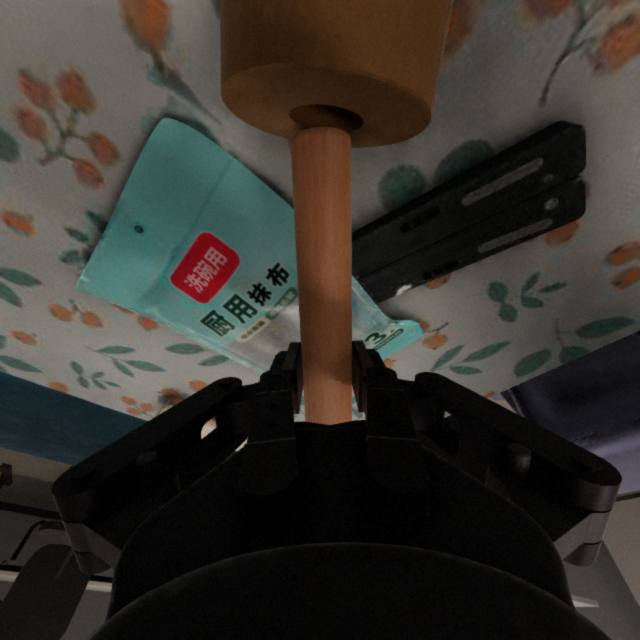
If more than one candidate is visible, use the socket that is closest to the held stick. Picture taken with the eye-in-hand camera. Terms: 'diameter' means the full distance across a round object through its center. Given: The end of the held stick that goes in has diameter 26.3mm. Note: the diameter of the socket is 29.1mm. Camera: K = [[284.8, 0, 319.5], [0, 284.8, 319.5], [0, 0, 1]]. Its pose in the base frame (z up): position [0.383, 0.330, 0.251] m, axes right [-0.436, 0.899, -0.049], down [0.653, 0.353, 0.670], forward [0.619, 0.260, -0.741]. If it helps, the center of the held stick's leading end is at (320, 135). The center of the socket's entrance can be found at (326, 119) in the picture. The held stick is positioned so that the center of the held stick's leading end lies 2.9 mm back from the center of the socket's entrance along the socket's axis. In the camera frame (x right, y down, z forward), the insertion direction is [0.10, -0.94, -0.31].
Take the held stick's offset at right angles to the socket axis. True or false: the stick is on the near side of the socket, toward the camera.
False

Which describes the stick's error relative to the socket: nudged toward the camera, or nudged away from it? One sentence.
It's nudged away from the camera.

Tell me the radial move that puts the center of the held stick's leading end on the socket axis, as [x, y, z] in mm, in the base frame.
[-4.5, 0.6, 9.1]

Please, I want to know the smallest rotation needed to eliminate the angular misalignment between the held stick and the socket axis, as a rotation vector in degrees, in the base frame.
[3, 2, -7]

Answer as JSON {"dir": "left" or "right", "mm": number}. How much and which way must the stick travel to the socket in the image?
{"dir": "right", "mm": 1.9}

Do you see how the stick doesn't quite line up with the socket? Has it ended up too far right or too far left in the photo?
It's ended up too far left.

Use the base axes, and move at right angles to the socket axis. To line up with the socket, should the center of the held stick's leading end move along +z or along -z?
+z

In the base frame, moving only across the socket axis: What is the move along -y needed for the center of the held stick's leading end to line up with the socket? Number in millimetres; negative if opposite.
-0.6

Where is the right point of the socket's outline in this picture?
(363, 124)

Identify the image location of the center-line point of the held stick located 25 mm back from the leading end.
(322, 198)

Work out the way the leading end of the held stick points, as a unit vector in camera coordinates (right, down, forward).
[-0.03, -0.95, -0.30]

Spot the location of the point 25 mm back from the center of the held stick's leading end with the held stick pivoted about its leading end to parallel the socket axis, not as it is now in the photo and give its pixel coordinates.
(315, 198)
